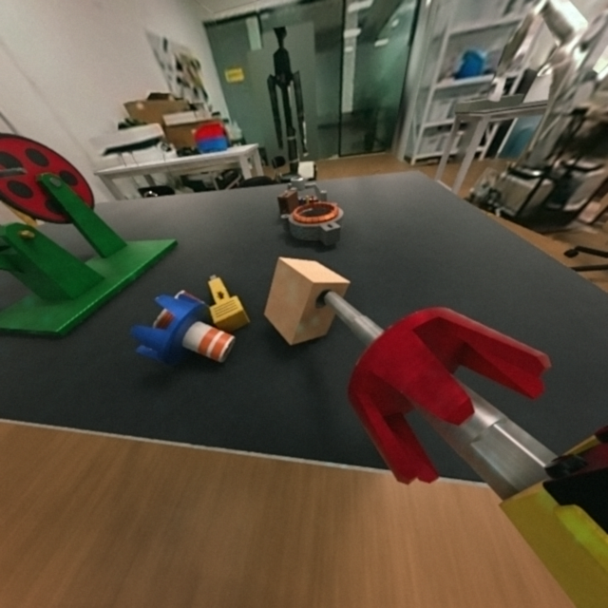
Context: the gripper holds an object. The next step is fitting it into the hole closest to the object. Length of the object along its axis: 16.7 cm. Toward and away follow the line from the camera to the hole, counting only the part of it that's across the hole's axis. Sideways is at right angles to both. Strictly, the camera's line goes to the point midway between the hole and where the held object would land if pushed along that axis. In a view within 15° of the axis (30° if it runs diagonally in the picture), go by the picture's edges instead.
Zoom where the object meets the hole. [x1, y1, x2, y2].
[290, 250, 390, 350]
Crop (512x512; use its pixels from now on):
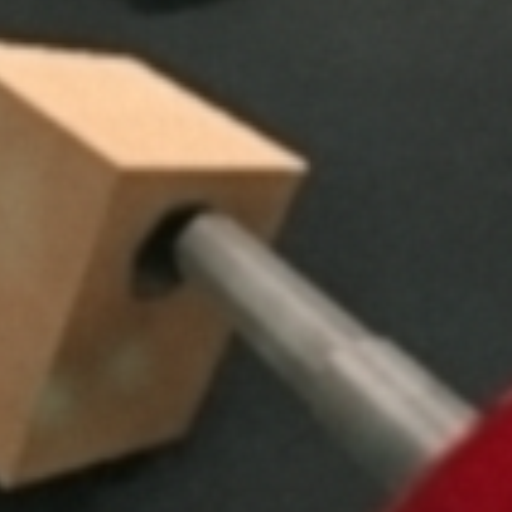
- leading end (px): [204, 244]
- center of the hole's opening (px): [172, 251]
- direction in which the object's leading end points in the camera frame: [-0.34, -0.45, 0.83]
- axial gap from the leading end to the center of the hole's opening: 4.4 mm
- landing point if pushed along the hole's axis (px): [184, 230]

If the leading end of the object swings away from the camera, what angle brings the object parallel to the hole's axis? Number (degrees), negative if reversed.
-20
